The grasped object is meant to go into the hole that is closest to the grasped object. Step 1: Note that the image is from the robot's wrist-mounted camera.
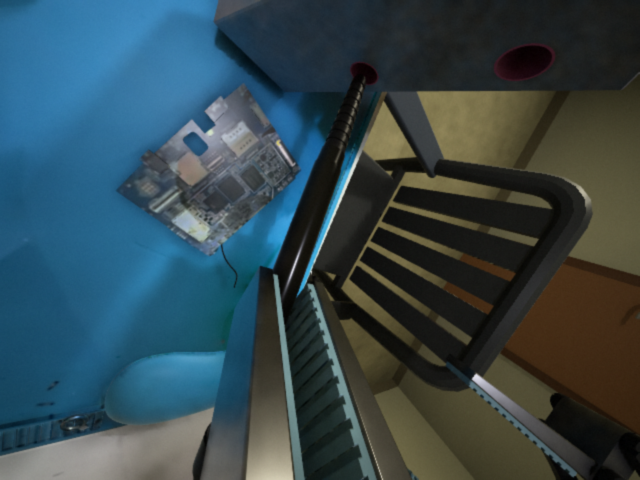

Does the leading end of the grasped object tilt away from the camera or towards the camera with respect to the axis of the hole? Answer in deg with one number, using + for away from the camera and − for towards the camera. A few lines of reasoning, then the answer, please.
If it were straight, the grasped object would be seen about 60° from end-on
It's seen about 45° from end-on
Its back end leans 60 - 45 = 15° towards the camera, so its leading end points away from the camera
Answer: 15
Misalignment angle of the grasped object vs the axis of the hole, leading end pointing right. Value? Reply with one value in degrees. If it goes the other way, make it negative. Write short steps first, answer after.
Leading end at [360, 79]
50 mm back along its center line: [321, 182]
If it were straight, that would be at [318, 188]
The difference has a component of 1.0 px right
At about 2.2 px/mm, that's 1.0 / 2.2 = 0.5 mm
Its back end leans asin(0.5 / 50) = 1° that way, so its leading end points left
Answer: -1
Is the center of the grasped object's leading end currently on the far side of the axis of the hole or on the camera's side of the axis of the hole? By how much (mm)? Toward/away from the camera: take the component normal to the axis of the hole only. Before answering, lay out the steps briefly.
Leading end at [360, 79], hole at [364, 74]
Gap along the axis ≈ 1.2 mm
Pushed straight in, it lands at [361, 76]
Its miss has a component of 3.2 px away from the camera
Scale that way ≈ 1.54 px/mm
Offset = 3.2 / 1.54 = 2.1 mm
Answer: 2.1 mm to the far side
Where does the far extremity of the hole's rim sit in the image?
[360, 82]
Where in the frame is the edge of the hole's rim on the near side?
[367, 64]
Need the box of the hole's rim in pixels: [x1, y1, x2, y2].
[351, 62, 377, 84]
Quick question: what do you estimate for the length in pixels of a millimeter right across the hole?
2.3
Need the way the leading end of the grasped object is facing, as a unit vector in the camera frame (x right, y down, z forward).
[0.34, -0.94, 0.08]
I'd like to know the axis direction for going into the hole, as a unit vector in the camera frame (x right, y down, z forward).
[0.37, -0.91, -0.19]
